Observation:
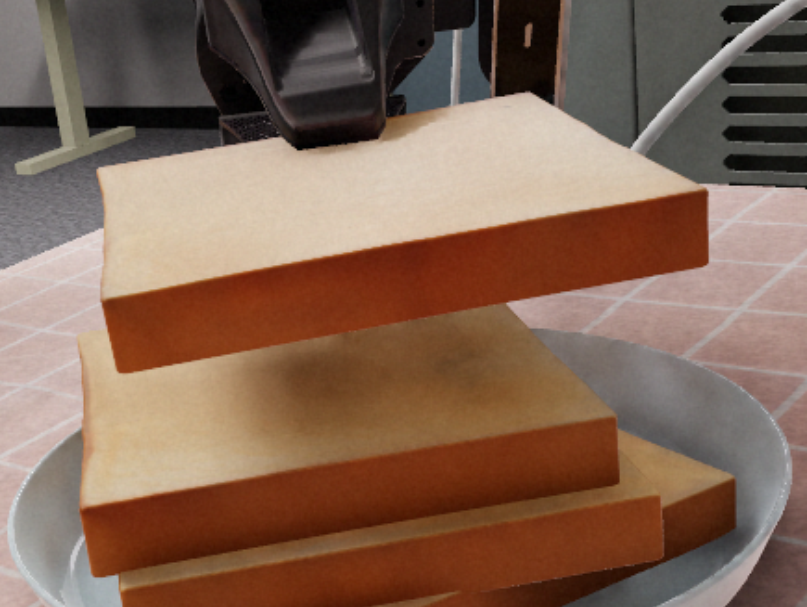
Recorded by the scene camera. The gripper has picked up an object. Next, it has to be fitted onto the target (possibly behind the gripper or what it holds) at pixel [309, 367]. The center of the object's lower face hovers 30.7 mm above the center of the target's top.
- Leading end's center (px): (362, 243)
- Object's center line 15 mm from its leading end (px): (353, 177)
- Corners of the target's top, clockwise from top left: (76, 331), (474, 264), (626, 415), (78, 510)
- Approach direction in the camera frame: [0.14, 0.92, 0.36]
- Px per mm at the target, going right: 4.3
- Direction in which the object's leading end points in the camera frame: [0.16, 0.92, 0.36]
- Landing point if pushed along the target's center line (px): (376, 371)
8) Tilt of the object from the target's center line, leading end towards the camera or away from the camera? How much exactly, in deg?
0 deg
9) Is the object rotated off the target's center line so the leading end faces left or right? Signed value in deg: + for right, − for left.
1
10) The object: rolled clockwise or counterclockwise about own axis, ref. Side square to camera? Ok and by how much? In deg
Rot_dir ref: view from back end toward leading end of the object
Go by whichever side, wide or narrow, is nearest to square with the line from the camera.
Counterclockwise, 8 deg
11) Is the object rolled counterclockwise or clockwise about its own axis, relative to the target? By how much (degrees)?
Clockwise, 1 deg
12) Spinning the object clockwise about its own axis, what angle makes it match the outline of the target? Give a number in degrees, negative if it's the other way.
-1
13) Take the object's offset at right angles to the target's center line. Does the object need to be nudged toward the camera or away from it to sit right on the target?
Away from it
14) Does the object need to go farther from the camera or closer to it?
Farther from the camera, by 8 mm.
